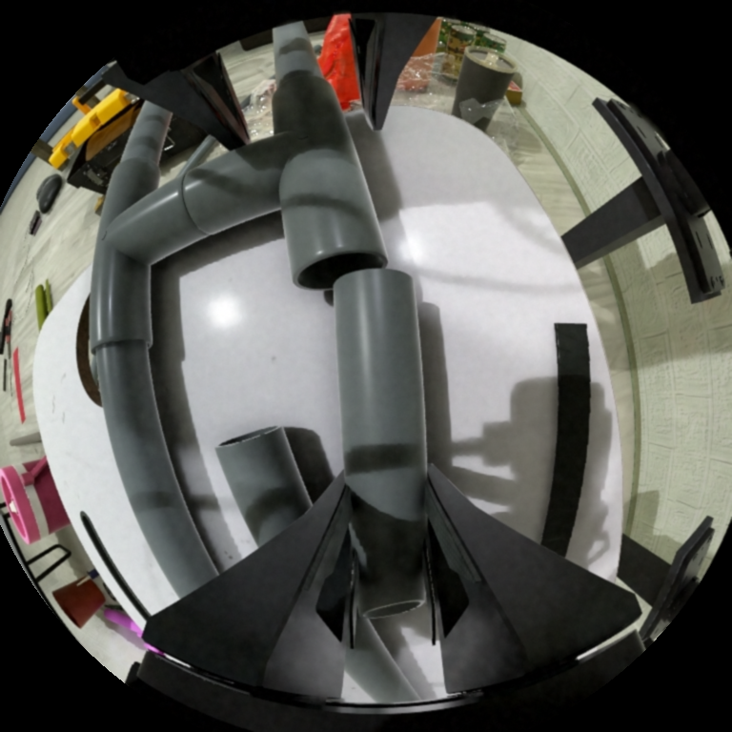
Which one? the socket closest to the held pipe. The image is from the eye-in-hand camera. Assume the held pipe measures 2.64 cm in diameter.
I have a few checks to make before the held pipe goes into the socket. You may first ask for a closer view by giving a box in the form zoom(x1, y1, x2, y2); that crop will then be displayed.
zoom(190, 250, 550, 610)
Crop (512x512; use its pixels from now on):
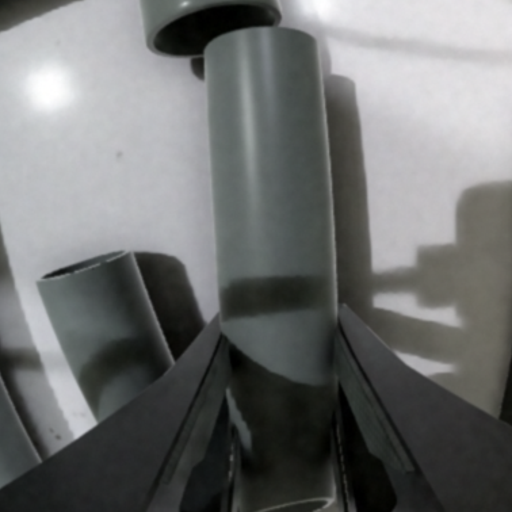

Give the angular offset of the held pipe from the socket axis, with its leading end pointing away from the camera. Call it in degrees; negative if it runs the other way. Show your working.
If it were straight, the held pipe would be seen about 73° from end-on
It's seen about 69° from end-on
Its tail end leans 73 - 69 = 4° closer to the camera, so its leading end points farther from the camera
=> 4

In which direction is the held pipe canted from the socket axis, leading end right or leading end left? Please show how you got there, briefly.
Leading end at (261, 49)
50 mm back along its center line: (275, 269)
If it were straight, that would be at (309, 261)
The difference has a component of 34.3 px left
At about 4.46 px/mm, that's 34.3 / 4.46 = 7.7 mm
Its tail end leans asin(7.7 / 50) = 9° that way, so its leading end points right
=> right

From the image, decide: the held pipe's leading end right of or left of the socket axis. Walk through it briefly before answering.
Leading end at (261, 49), socket at (214, 32)
Gap along the axis ≈ 5.8 mm
Pushed straight in, it lands at (255, 26)
Its miss has a component of 41.5 px right
Scale that way ≈ 4.32 px/mm
Offset = 41.5 / 4.32 = 9.6 mm
=> right

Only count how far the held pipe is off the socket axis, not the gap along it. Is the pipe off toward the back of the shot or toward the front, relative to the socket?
Toward the back

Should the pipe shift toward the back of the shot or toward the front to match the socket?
Toward the front

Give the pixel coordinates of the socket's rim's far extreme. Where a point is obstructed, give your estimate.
(221, 50)

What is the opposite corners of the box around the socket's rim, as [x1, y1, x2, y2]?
[154, 4, 273, 54]

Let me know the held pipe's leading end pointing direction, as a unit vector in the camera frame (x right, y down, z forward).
[-0.06, -1.00, 0.07]

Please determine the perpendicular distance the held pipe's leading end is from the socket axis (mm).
9.9 mm
